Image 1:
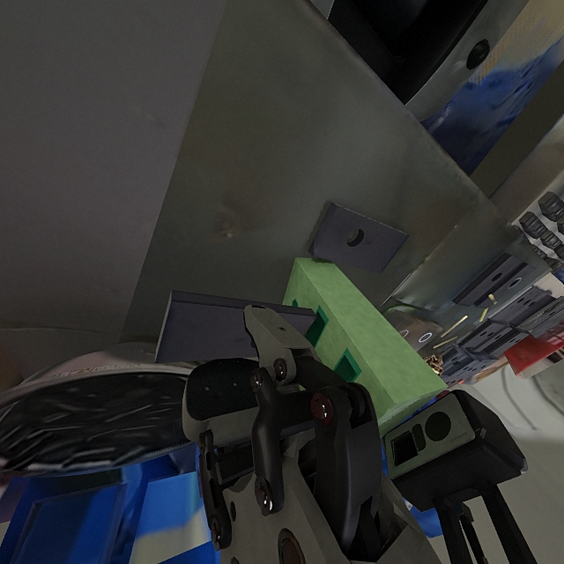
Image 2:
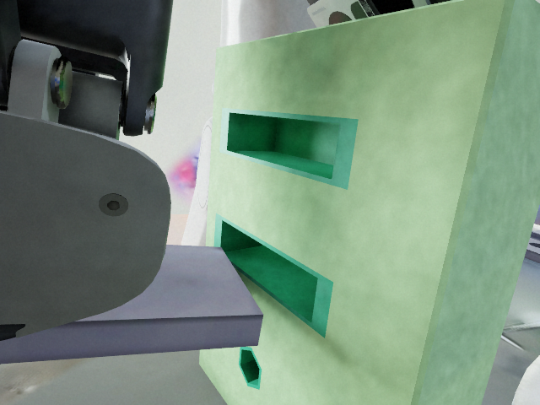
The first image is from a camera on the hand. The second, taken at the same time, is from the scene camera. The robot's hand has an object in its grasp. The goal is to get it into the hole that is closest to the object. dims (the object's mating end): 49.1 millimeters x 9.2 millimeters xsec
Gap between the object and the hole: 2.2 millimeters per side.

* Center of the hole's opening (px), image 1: (311, 339)
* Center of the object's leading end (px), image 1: (300, 332)
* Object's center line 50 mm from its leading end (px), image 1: (247, 332)
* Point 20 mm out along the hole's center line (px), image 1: (289, 342)
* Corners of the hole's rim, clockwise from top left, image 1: (317, 310), (325, 323), (306, 364), (300, 351)
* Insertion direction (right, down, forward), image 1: [0.93, -0.01, 0.37]
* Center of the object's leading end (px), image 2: (236, 287)
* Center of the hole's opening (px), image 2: (259, 263)
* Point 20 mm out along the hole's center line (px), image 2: (203, 274)
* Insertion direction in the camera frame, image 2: [0.81, -0.07, 0.59]
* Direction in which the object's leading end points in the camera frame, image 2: [0.92, 0.08, 0.38]
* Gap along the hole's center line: 8 mm
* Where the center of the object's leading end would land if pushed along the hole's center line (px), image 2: (256, 282)
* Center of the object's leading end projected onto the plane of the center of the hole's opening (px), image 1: (308, 331)
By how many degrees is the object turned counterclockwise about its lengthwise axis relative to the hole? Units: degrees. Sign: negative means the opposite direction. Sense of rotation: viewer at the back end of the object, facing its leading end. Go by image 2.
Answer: 0.1
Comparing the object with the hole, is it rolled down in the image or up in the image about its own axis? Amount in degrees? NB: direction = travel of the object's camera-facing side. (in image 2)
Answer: Up, 0.1 deg
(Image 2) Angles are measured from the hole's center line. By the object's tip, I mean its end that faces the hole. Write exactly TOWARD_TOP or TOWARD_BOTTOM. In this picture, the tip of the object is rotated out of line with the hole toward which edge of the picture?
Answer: TOWARD_BOTTOM
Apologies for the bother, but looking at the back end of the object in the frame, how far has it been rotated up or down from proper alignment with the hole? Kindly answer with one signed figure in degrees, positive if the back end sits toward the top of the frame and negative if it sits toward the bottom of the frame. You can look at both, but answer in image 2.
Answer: +11.7°
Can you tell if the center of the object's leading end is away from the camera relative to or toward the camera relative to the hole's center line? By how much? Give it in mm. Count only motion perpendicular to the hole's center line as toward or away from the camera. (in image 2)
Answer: Away, 4 mm
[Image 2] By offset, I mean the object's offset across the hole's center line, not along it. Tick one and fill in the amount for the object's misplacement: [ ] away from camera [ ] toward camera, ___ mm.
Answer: Away from camera, 4 mm
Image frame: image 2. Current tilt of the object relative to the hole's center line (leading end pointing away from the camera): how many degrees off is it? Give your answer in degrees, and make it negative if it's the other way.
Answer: -10.7
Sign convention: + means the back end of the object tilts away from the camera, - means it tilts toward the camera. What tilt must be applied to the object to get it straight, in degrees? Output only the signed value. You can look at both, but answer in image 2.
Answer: -10.7
